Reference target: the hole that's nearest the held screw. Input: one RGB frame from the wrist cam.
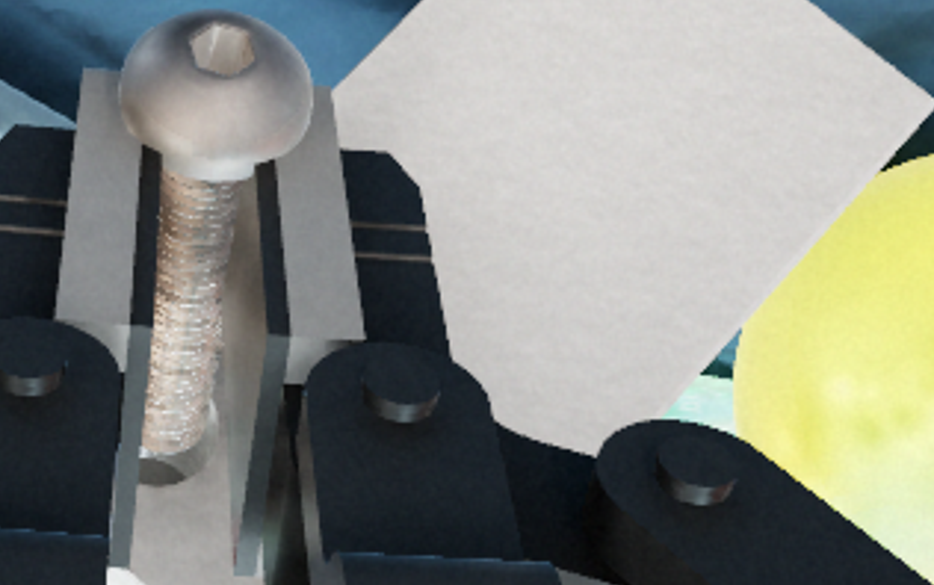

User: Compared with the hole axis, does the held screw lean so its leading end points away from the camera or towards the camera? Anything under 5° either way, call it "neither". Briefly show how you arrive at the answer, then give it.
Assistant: If it were straight, the held screw would be seen about 17° from end-on
It's seen about 31° from end-on
Its rear end leans 31 - 17 = 14° away from the camera, so its leading end points towards the camera
Final answer: towards
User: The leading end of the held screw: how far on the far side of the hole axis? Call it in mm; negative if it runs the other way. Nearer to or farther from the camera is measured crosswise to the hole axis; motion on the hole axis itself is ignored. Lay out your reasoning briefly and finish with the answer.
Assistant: Leading end at [164, 424], hole at [157, 426]
Gap along the axis ≈ 2.0 mm
Pushed straight in, it lands at [163, 430]
Its miss has a component of 2.7 px towards the camera
Scale that way ≈ 9.88 px/mm
Offset = 2.7 / 9.88 = 0.3 mm
Final answer: -0.3
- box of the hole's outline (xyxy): [95, 368, 218, 486]
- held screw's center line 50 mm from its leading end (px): [216, 89]
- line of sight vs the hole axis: 17°
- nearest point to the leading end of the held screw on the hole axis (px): [158, 420]
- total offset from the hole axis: 0.7 mm
